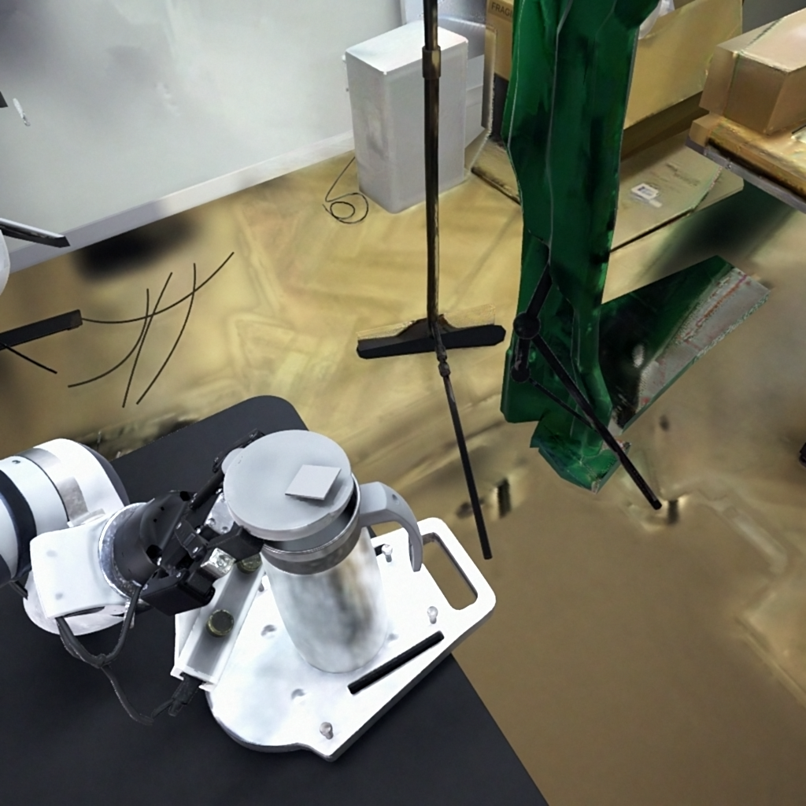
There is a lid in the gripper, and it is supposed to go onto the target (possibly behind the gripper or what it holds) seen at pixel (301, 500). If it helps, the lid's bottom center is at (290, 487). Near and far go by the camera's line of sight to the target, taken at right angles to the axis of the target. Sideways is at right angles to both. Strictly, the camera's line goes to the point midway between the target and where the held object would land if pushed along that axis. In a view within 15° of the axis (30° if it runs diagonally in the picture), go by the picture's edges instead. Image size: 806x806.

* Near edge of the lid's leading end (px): (306, 537)
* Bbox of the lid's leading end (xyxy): [227, 440, 352, 541]
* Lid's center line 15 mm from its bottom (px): (287, 474)
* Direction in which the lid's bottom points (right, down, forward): [0.02, 0.70, 0.72]
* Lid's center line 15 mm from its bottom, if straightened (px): (286, 476)
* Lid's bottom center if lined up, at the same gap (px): (298, 492)
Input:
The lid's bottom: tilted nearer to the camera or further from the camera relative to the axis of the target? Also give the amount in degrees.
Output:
4° nearer
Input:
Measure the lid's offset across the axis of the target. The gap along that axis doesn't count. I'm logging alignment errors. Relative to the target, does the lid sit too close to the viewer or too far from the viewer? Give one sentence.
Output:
It sits too far from the viewer.
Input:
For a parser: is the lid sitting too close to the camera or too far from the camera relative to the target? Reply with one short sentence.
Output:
It is too far from the camera.
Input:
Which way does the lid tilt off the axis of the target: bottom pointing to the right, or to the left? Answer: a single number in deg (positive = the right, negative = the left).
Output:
-3
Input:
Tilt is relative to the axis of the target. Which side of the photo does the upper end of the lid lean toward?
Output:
The right.
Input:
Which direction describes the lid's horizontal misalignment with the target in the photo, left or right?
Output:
Left
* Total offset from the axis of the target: 7.3 mm
